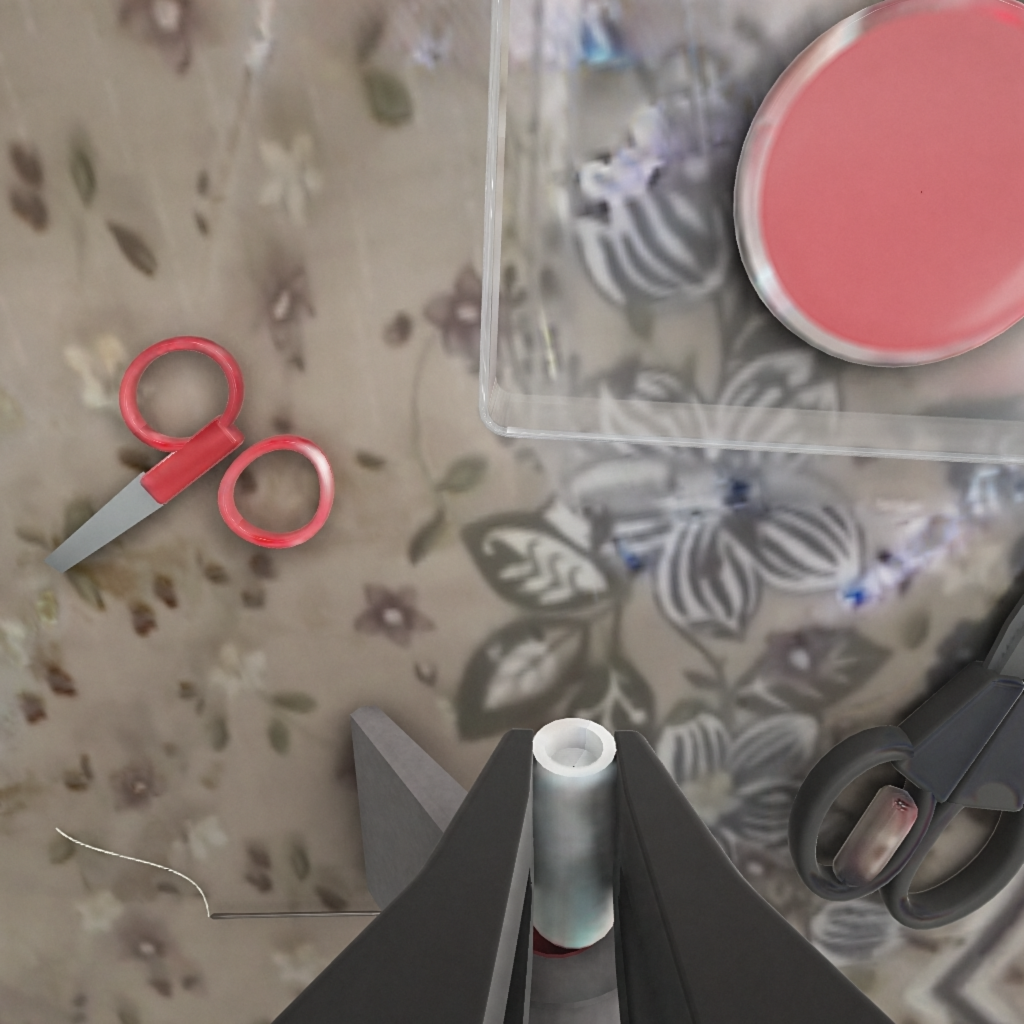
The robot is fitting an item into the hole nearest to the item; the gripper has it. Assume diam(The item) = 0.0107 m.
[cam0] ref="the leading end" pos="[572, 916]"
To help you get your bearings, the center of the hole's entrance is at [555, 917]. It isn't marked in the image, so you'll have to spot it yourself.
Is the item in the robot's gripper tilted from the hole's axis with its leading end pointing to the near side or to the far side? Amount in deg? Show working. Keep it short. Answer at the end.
If it were straight, the item would be seen about 44° from end-on
It's seen about 37° from end-on
Its tail end leans 44 - 37 = 7° to the near side, so its leading end points to the far side
Answer: 7° to the far side

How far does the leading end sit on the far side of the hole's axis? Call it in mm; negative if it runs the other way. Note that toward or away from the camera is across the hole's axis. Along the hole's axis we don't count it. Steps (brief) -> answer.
Leading end at [572, 916], hole at [555, 917]
Gap along the axis ≈ 2.4 mm
Pushed straight in, it lands at [571, 930]
Its miss has a component of 12.7 px to the near side
Scale that way ≈ 6.23 px/mm
Offset = 12.7 / 6.23 = 2.0 mm
Answer: -2.0
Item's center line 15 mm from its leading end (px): [573, 831]
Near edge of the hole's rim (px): [554, 954]
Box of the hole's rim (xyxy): [510, 883, 600, 954]
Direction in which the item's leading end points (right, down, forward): [0.02, 0.88, 0.48]
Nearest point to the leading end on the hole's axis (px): [554, 903]
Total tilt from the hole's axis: 7°
